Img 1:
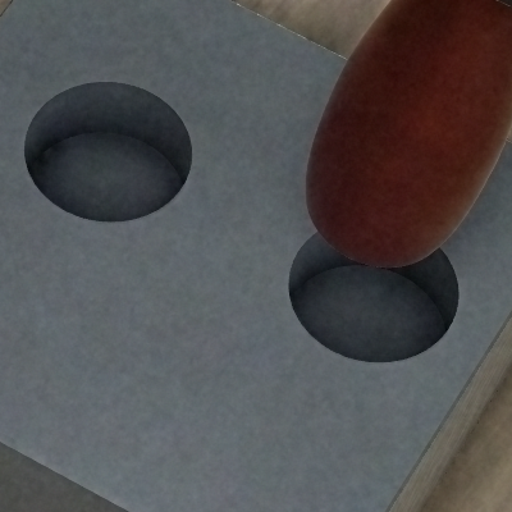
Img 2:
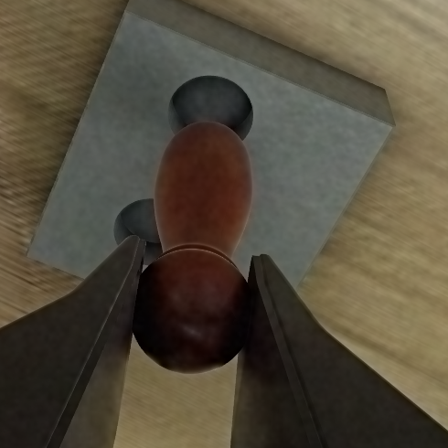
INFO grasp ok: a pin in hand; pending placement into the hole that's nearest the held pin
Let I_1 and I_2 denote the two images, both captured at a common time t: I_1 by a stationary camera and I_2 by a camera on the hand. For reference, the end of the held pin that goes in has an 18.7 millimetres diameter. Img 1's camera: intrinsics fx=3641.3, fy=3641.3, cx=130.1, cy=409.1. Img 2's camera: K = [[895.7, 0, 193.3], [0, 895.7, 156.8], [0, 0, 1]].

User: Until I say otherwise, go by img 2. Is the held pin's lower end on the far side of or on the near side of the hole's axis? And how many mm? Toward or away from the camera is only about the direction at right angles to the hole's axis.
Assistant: Far side, 2 mm
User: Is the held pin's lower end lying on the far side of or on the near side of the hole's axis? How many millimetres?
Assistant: Far side, 2 mm
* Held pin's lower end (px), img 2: x=206, y=157
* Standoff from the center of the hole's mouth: 17 mm
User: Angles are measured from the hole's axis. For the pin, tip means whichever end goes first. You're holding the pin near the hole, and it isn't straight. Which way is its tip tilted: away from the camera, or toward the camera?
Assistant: away
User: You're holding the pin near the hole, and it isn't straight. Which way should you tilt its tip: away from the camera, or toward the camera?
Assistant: toward
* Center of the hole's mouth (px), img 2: x=210, y=115
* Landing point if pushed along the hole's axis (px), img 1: x=359, y=288
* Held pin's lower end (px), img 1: x=377, y=204
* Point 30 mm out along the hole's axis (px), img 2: x=202, y=179
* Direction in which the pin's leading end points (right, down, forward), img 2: [0.05, -0.34, 0.94]
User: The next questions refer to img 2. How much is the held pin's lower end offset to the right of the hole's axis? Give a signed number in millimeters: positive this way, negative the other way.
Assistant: 0
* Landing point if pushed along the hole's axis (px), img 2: x=211, y=121
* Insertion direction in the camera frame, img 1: [-0.06, 0.50, 0.87]
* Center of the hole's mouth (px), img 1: x=373, y=288
